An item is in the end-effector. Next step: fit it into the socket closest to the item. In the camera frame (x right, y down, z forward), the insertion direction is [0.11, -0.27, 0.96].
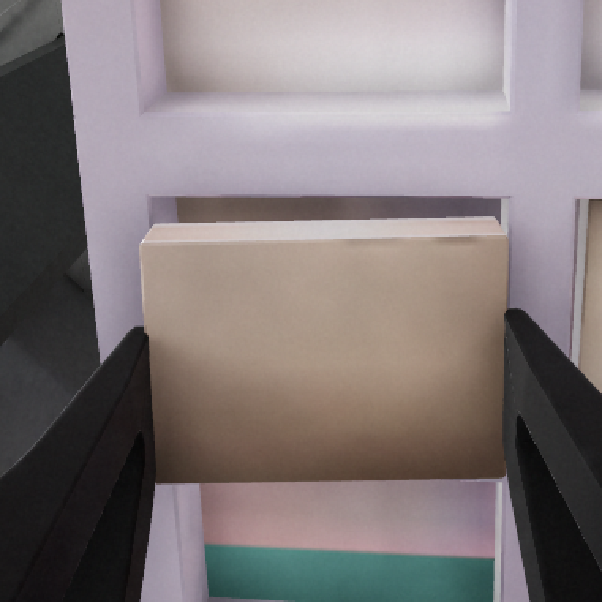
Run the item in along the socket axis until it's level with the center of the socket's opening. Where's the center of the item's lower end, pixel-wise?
(330,318)
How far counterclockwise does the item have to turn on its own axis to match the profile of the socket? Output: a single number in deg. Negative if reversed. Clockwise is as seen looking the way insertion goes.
0
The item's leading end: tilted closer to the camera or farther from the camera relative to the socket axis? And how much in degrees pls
farther, 7°
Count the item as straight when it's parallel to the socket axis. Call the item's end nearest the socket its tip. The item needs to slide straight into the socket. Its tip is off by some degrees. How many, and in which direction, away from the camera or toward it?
7 degrees, away from the camera.
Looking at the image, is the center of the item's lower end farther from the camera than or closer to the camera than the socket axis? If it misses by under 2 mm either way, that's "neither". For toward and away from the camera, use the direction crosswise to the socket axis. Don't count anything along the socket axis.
neither
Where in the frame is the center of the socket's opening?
(329,316)
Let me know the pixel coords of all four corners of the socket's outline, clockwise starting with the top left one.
(148,195), (510,198), (505,434), (168,422)
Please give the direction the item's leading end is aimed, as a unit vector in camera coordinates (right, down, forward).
[0.01, -0.17, 0.99]
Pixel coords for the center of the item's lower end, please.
(326,335)
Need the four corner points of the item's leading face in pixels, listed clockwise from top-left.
(152,223), (496,216), (494,444), (165,450)
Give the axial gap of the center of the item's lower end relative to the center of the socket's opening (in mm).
5.5 mm
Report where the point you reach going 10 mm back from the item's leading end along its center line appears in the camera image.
(326,364)
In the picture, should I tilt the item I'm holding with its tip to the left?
No
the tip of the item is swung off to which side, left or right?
left
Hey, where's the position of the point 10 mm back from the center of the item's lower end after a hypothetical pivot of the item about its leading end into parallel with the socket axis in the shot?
(319,370)
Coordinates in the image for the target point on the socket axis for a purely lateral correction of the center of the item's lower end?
(326,333)
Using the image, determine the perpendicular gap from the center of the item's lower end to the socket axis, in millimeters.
0.4 mm
